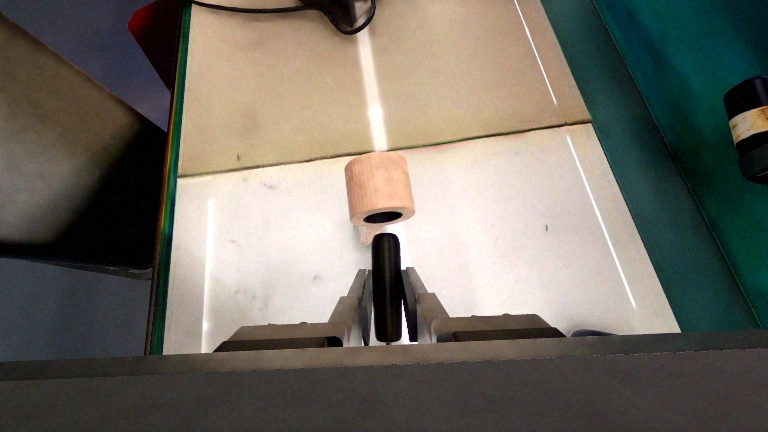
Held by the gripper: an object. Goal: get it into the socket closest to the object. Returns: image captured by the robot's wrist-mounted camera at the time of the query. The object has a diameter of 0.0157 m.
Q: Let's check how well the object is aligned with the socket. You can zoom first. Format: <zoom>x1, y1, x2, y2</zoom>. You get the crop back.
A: <zoom>300, 190, 450, 340</zoom>
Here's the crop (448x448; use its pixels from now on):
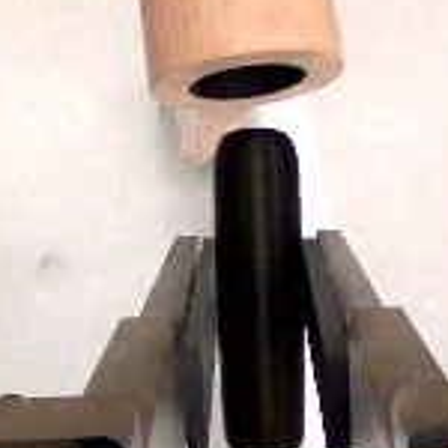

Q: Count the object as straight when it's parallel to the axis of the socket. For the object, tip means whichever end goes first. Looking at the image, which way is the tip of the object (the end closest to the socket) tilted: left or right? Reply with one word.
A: right

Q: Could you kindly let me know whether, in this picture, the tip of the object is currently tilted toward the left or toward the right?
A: The tip is tilted toward the right.

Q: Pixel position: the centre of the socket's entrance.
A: (248, 83)

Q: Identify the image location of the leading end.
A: (254, 132)

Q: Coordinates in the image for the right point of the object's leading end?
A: (291, 130)

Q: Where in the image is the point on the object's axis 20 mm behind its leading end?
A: (258, 244)

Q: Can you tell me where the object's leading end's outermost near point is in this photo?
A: (253, 124)

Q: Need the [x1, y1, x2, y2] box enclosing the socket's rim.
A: [192, 65, 303, 99]

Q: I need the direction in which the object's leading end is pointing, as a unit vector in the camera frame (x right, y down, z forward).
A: [-0.03, -0.96, 0.27]

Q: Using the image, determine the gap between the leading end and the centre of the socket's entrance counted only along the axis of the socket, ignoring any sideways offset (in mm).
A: 9 mm

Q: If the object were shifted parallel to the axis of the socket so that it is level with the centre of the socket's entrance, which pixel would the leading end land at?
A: (247, 83)
